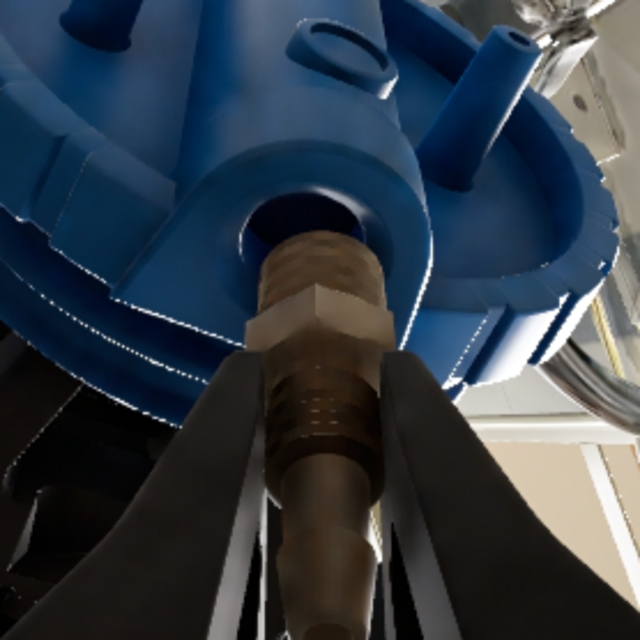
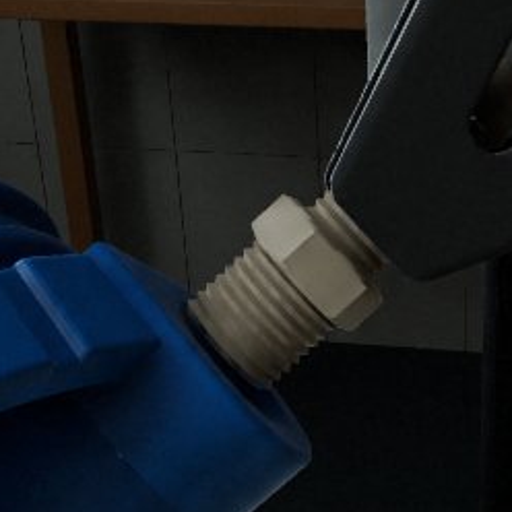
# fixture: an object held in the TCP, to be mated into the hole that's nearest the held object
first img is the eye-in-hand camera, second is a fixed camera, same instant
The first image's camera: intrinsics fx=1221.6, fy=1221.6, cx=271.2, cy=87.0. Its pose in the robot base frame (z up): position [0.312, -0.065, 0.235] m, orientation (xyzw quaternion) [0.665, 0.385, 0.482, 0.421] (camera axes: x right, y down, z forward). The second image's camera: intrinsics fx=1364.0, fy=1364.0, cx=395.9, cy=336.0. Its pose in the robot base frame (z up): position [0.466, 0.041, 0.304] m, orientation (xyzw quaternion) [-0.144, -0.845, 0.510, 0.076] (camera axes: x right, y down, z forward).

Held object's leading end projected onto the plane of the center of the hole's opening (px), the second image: (219, 353)
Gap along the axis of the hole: 0.8 mm
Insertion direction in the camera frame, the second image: [-0.76, 0.65, 0.05]
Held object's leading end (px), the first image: (321, 278)

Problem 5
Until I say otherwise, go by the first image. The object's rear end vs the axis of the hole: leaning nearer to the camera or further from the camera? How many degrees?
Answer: Further, 2°

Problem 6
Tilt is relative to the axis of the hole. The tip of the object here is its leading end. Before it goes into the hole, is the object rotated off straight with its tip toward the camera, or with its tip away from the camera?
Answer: It's rotated with its tip toward the camera.
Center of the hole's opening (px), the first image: (302, 256)
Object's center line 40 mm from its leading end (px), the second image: (491, 104)

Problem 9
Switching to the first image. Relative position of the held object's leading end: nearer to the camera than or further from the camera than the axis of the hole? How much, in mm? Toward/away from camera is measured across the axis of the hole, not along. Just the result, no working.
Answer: Further, 2.3 mm
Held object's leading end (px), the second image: (225, 348)
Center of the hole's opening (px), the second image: (233, 364)
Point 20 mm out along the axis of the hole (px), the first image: (305, 380)
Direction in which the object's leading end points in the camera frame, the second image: [-0.74, 0.67, 0.04]

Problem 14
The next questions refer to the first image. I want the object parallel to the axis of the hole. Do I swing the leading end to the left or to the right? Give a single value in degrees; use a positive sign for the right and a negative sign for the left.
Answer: -1
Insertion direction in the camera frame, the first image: [0.01, -0.45, 0.89]
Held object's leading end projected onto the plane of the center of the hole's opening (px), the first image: (321, 273)

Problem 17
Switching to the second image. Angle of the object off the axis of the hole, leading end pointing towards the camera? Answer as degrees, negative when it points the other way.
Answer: 1
